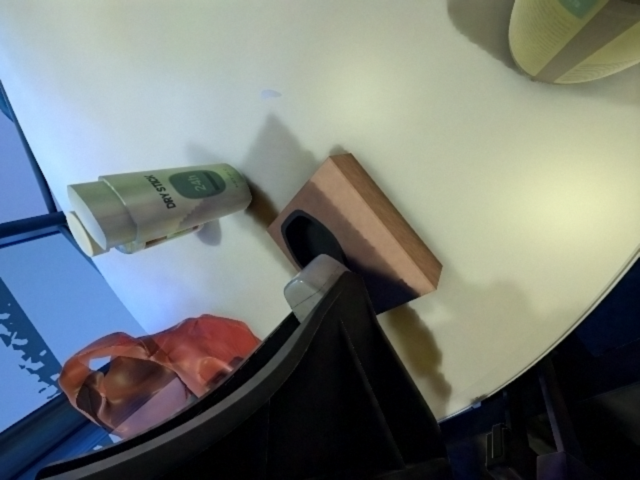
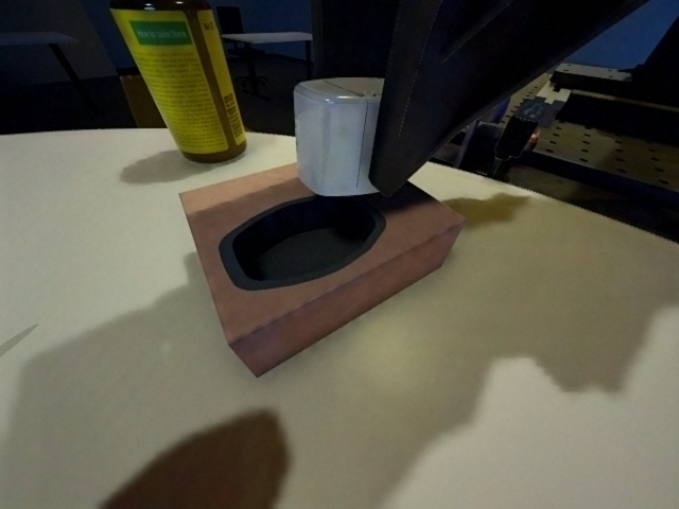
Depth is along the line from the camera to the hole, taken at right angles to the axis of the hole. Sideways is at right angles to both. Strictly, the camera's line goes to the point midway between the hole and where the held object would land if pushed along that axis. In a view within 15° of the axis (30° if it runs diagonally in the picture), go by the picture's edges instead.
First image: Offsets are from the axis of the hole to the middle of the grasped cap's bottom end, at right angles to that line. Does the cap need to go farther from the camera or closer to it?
Farther from the camera, by 5.9 mm.
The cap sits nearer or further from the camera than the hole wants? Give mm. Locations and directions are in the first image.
Nearer, 5.9 mm.
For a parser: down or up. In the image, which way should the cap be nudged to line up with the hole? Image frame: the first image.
up
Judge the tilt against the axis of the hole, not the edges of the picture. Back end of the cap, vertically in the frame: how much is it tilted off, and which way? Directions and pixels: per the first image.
4.3°, down
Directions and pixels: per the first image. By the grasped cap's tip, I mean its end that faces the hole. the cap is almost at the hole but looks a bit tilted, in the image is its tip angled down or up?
its tip is angled up.
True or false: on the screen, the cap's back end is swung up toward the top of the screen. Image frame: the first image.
False
